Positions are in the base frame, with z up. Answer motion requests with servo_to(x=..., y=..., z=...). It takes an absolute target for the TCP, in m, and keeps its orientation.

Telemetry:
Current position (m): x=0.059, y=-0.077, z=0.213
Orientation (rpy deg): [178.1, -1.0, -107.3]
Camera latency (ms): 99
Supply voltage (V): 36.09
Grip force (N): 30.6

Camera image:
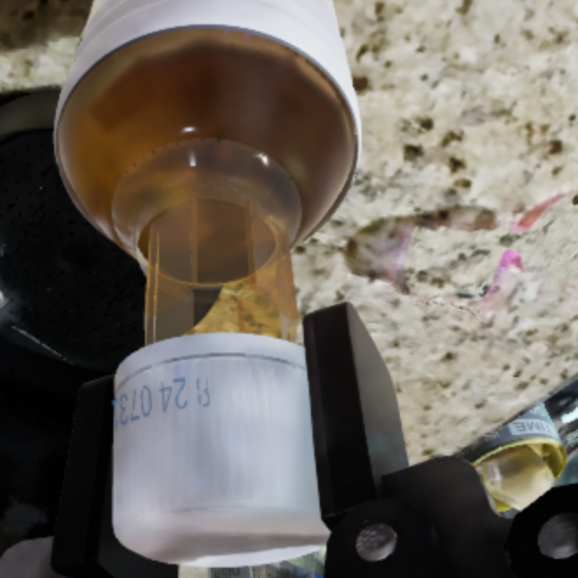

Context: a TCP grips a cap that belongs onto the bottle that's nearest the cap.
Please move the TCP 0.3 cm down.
servo_to(x=0.059, y=-0.077, z=0.210)
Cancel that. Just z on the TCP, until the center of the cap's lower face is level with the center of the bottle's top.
servo_to(x=0.059, y=-0.077, z=0.199)
